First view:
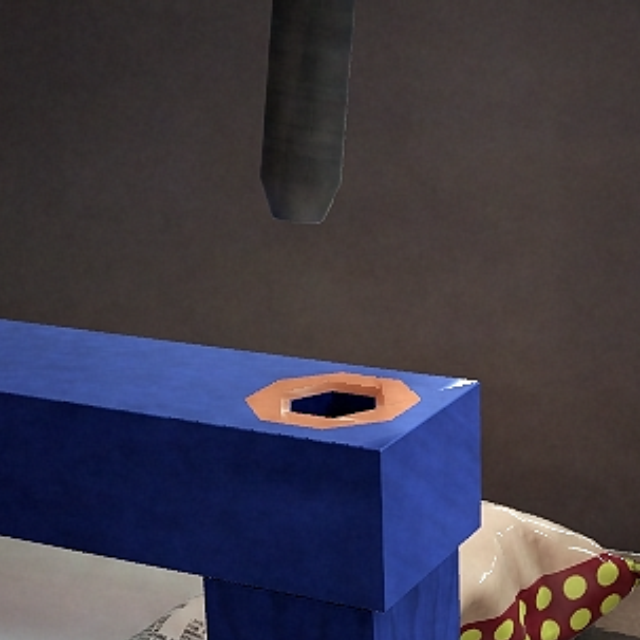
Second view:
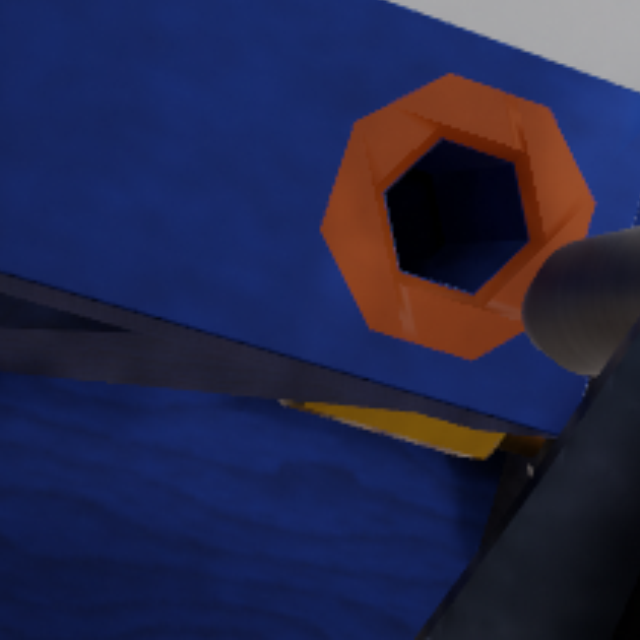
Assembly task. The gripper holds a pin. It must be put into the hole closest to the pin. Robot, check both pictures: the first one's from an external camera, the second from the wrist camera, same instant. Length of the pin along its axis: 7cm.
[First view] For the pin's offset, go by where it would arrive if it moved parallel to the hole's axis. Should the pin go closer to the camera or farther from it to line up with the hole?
Farther

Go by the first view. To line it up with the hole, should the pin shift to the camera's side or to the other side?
the other side

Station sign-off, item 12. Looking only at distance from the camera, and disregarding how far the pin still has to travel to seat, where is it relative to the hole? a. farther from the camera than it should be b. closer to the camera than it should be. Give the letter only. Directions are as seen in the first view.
b

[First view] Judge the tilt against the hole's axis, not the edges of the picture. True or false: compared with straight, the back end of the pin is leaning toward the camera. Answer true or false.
false

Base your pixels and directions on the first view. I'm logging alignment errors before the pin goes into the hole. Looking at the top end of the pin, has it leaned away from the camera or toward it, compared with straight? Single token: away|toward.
away

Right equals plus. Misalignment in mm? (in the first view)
-3.6 mm

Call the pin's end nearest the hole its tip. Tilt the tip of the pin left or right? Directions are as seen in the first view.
Right

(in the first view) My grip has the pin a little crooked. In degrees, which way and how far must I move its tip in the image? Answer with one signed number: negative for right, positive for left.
-6.6°

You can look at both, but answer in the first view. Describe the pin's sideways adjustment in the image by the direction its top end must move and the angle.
Left, 6.6°
